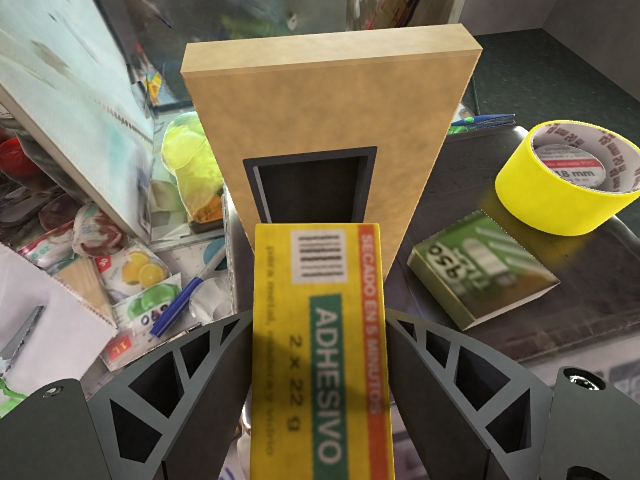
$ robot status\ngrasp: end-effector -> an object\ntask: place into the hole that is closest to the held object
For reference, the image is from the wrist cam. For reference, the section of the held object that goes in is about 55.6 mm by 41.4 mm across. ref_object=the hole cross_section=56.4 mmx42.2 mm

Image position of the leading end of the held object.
(316, 238)

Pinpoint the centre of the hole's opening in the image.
(313, 209)

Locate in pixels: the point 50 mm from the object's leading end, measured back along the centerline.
(320, 363)

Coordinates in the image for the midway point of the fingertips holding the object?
(318, 330)

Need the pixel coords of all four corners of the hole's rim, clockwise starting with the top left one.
(252, 166), (368, 155), (354, 238), (274, 247)

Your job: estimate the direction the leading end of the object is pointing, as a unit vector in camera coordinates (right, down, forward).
[-0.04, -0.98, 0.20]

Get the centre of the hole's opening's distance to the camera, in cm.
13.1 cm

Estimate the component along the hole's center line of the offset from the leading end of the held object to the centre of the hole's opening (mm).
13.9 mm

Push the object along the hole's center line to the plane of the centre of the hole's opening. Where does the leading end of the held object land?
(312, 212)

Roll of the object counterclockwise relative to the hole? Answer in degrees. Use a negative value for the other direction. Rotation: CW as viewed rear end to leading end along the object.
0

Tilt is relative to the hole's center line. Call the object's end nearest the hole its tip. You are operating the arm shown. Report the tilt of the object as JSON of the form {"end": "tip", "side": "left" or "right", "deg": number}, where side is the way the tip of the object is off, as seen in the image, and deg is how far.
{"end": "tip", "side": "right", "deg": 6}

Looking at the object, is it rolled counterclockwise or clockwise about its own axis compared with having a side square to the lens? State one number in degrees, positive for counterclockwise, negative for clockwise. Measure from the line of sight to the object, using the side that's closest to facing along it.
-1

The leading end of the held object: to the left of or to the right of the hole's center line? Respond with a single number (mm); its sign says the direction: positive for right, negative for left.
-0.7

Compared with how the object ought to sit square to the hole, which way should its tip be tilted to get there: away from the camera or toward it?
Away from the camera

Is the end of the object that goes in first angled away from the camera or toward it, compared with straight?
toward

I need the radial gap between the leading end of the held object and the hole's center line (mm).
2.3 mm
